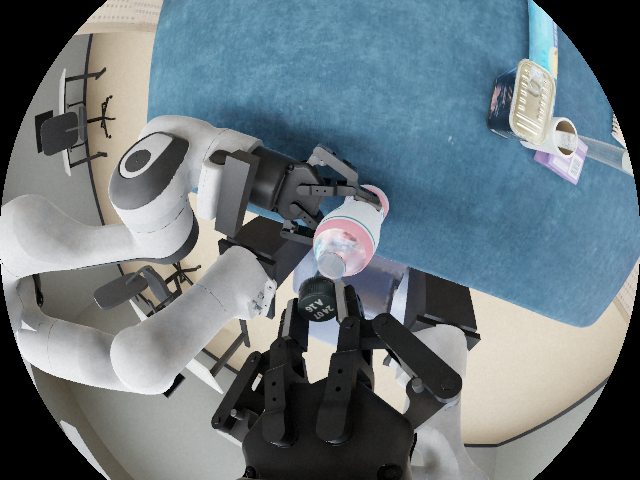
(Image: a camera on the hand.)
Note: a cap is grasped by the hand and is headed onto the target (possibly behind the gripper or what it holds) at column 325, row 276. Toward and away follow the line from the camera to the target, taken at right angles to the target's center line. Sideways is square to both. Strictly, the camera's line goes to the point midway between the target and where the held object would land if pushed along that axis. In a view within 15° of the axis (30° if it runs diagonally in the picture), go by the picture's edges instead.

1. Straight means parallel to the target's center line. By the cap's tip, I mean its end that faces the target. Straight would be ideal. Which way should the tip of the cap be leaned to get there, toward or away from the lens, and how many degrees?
Toward the lens, 10.2°

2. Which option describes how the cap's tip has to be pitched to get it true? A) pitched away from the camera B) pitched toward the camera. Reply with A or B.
B

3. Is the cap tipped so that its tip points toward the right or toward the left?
Its tip points toward the left.

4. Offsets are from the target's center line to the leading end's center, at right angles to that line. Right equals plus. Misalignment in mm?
2.3 mm
